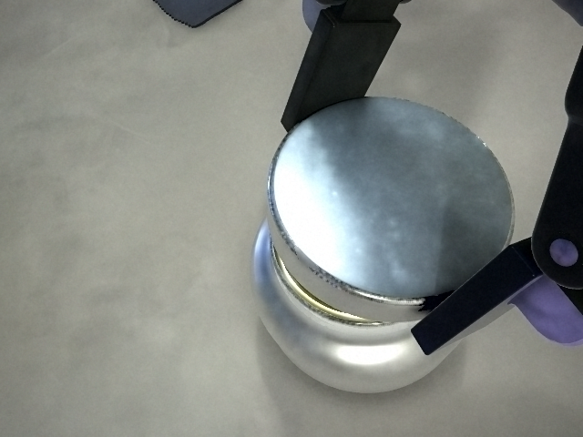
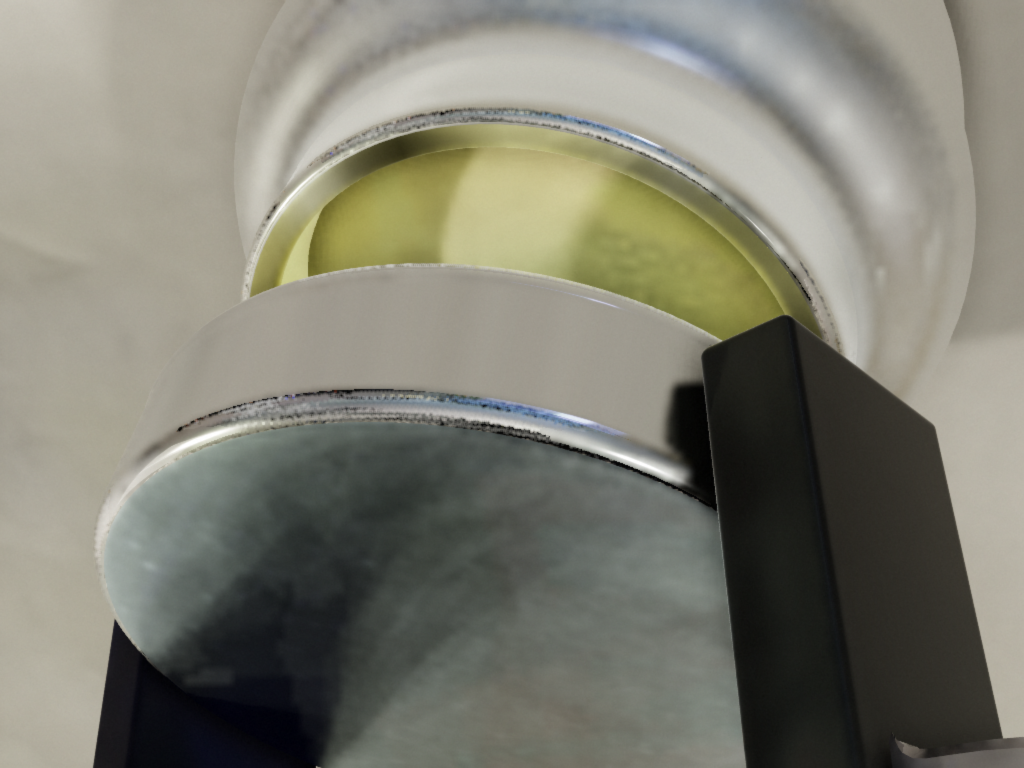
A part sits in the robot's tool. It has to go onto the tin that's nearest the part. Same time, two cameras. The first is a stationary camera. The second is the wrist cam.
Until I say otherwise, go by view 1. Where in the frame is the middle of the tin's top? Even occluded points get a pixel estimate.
[363, 230]
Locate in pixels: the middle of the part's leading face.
[380, 212]
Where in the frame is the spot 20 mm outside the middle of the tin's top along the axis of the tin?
[364, 198]
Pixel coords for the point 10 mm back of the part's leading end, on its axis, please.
[389, 192]
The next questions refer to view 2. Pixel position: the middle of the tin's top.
[526, 396]
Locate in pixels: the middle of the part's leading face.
[495, 526]
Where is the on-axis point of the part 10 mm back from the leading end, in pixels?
[475, 624]
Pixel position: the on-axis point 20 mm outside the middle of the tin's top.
[469, 548]
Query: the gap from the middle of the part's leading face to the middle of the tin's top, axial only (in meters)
0.0128
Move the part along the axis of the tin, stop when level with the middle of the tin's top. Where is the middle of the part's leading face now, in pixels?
[529, 433]
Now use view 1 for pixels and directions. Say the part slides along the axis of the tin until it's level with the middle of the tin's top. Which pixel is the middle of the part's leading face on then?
[378, 231]
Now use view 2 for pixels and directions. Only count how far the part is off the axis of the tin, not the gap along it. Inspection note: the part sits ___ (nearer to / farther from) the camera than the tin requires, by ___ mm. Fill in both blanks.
Farther from, 4.4 mm
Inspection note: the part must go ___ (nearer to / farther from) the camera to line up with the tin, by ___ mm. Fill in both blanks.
Nearer to, 4.4 mm
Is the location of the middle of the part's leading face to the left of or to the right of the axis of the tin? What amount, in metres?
0.0014 m right
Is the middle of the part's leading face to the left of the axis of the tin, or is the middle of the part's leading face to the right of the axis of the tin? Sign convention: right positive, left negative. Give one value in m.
0.0014
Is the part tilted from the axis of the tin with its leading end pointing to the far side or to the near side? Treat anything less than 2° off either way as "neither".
Near side
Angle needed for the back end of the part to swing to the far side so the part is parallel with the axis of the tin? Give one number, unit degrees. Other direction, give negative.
-8
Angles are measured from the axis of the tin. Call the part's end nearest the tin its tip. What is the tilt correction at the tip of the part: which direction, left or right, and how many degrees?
Right, 7°
